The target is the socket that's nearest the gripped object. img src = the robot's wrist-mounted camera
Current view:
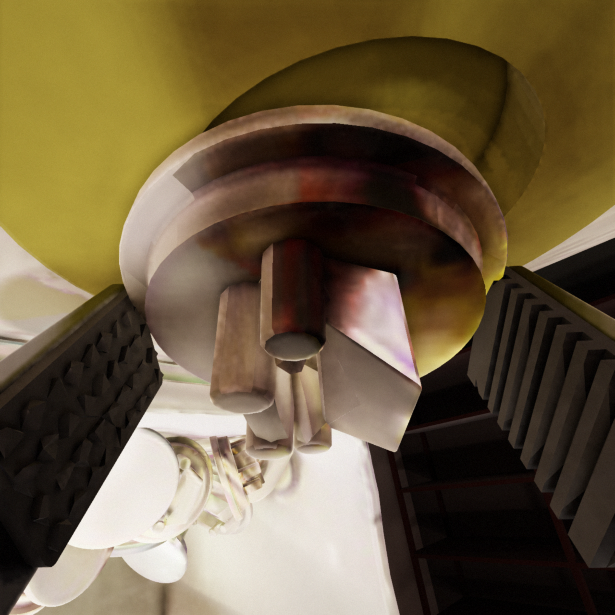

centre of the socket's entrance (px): [354, 222]
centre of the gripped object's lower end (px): [313, 284]
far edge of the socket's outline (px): [362, 293]
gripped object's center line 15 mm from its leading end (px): [315, 351]
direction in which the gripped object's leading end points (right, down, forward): [-0.02, -0.79, 0.61]
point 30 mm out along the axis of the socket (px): [389, 359]
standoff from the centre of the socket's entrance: 13.0 mm
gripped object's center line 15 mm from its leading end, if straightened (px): [326, 358]
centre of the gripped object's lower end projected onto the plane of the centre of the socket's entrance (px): [303, 230]
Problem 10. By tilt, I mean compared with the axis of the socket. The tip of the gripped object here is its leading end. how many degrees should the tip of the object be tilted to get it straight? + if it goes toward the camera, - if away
+15°
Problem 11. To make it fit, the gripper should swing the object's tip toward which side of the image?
Left
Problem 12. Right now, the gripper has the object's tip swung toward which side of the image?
Right
